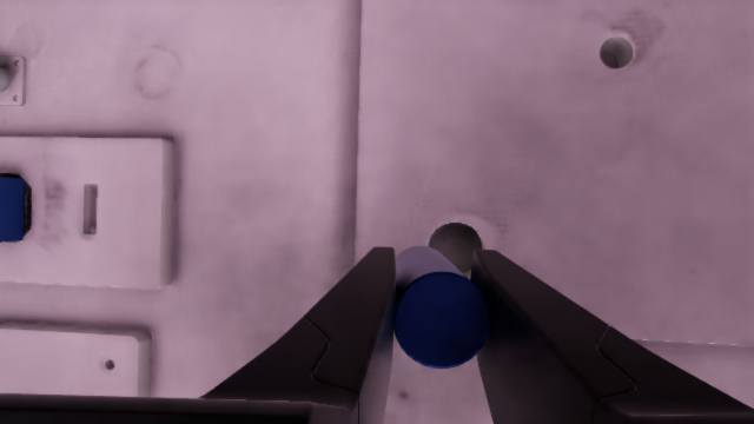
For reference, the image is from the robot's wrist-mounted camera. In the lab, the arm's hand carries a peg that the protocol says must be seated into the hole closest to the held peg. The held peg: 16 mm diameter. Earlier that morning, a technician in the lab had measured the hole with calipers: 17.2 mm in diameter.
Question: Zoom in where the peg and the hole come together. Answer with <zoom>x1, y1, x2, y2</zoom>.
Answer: <zoom>340, 140, 550, 350</zoom>
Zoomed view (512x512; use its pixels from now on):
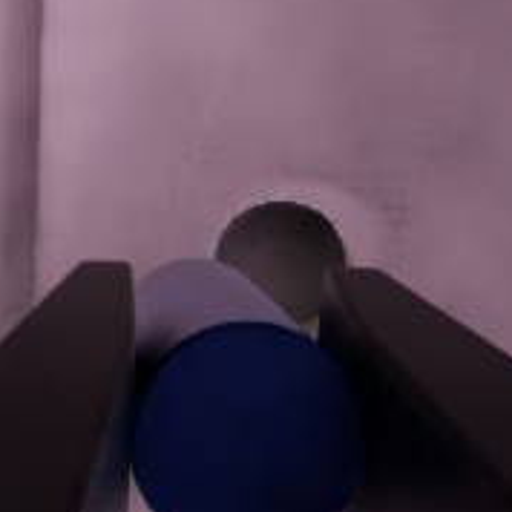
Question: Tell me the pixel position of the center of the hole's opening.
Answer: (281, 270)
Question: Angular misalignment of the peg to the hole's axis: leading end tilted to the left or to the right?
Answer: Left
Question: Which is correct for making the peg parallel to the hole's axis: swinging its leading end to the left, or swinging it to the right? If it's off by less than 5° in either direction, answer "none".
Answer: Right
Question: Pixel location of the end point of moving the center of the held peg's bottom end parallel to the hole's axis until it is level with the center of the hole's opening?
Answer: (205, 307)
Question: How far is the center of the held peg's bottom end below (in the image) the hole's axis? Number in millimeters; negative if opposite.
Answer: 5
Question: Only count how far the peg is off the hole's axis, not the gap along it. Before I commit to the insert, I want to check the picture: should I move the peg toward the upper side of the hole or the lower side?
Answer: Move it toward the upper side in the picture.
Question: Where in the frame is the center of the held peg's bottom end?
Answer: (193, 335)
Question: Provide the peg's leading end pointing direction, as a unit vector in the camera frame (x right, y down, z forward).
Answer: [0.00, -0.03, 1.00]
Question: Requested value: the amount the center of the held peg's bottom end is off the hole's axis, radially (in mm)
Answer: 10 mm
